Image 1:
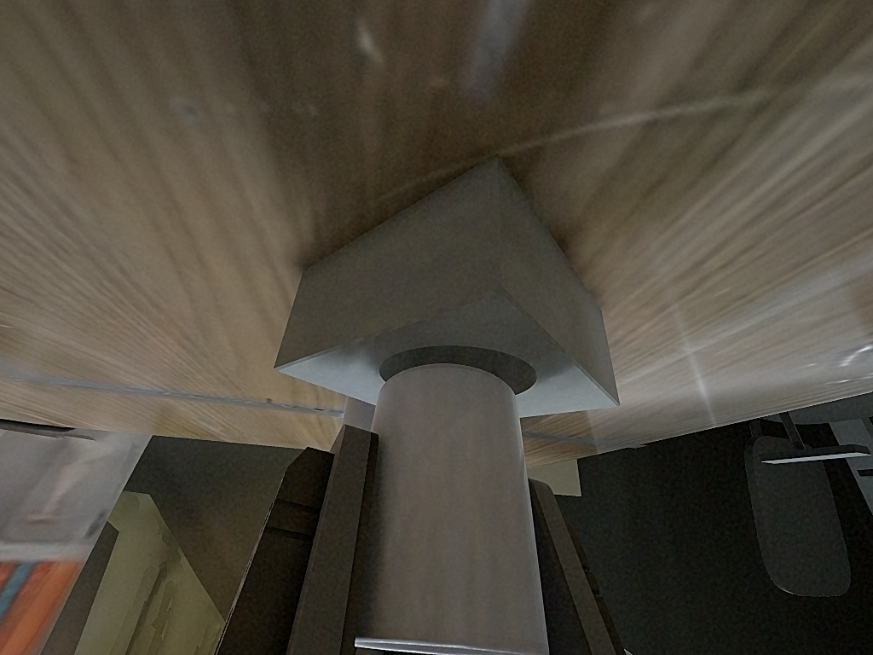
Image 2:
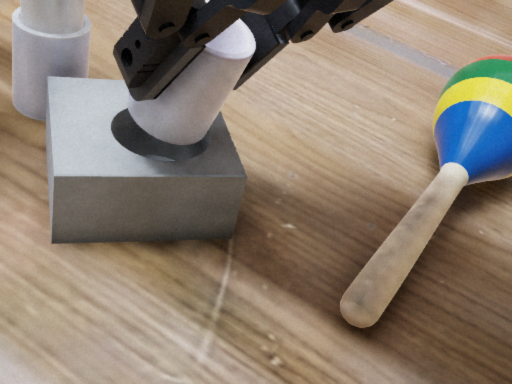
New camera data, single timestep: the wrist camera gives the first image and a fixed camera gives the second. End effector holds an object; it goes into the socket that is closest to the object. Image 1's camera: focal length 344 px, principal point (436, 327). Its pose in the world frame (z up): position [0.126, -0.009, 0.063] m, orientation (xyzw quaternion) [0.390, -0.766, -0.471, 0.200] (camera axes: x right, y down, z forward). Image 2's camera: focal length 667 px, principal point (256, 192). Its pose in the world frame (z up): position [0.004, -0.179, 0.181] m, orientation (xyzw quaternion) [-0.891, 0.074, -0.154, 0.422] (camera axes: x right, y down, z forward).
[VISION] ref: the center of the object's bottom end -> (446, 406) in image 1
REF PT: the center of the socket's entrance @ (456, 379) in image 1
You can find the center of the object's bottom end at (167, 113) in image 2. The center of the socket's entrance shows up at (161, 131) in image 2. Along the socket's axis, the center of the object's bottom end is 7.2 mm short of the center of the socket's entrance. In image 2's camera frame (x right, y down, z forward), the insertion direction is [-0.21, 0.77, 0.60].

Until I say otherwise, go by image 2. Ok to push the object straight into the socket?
No. Swing the object's tail end 15 deg to the left and 7 deg away from the viewer, pivoting on its leading end. Then guide it straight in.
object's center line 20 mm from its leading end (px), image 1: (443, 491)
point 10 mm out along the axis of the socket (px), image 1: (455, 418)
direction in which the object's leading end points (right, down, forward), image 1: [0.06, -0.71, 0.70]
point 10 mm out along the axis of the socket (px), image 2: (164, 109)
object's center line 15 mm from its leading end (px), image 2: (182, 86)
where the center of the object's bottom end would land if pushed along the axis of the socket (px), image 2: (165, 129)
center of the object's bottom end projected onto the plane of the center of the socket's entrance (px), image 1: (448, 378)
